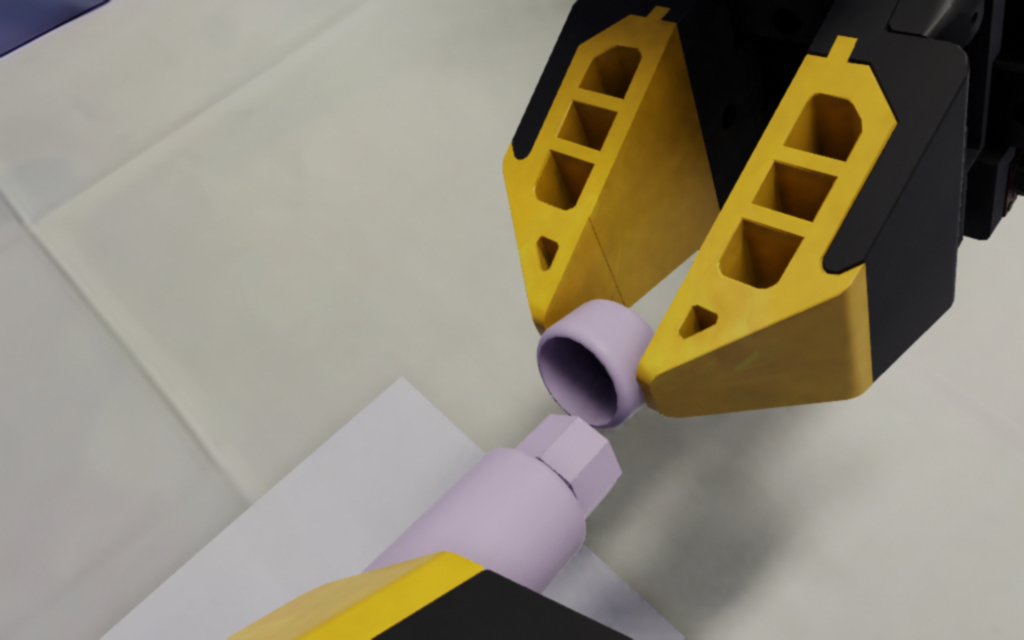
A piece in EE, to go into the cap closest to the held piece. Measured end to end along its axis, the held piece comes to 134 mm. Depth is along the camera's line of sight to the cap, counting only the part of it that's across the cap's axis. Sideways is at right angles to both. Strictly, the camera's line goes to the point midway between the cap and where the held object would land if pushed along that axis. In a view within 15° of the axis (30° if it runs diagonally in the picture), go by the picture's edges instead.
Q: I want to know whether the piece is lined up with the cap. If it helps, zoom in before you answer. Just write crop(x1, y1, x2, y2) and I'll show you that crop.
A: crop(460, 310, 790, 640)
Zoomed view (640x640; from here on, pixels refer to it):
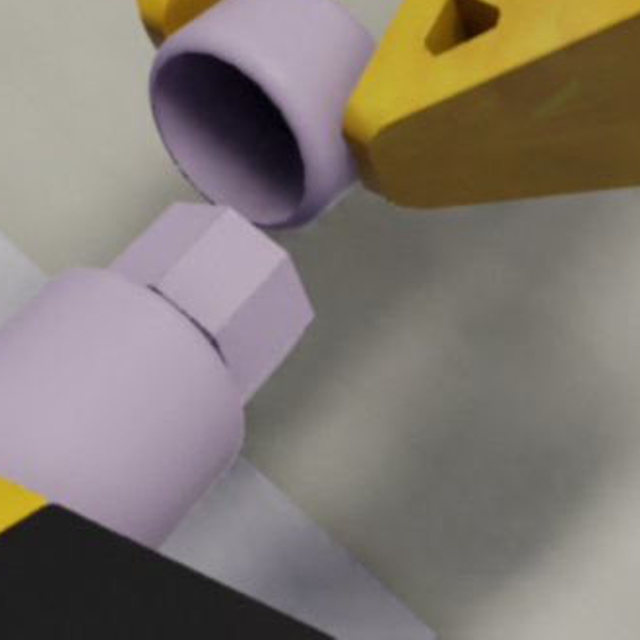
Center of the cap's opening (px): (227, 139)
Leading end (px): (232, 276)
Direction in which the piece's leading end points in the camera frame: [0.61, -0.51, 0.61]
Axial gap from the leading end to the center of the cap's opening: 7.9 mm
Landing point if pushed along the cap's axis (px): (289, 229)
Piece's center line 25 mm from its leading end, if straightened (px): (31, 445)

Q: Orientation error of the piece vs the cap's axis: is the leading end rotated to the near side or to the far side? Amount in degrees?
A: Far side, 3.2°

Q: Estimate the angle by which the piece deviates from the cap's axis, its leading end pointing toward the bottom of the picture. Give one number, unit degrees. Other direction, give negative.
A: -5.4

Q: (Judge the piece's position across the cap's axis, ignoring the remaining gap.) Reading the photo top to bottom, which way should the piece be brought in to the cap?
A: Toward the top

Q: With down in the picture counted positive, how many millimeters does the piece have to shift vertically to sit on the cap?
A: -9.9 mm
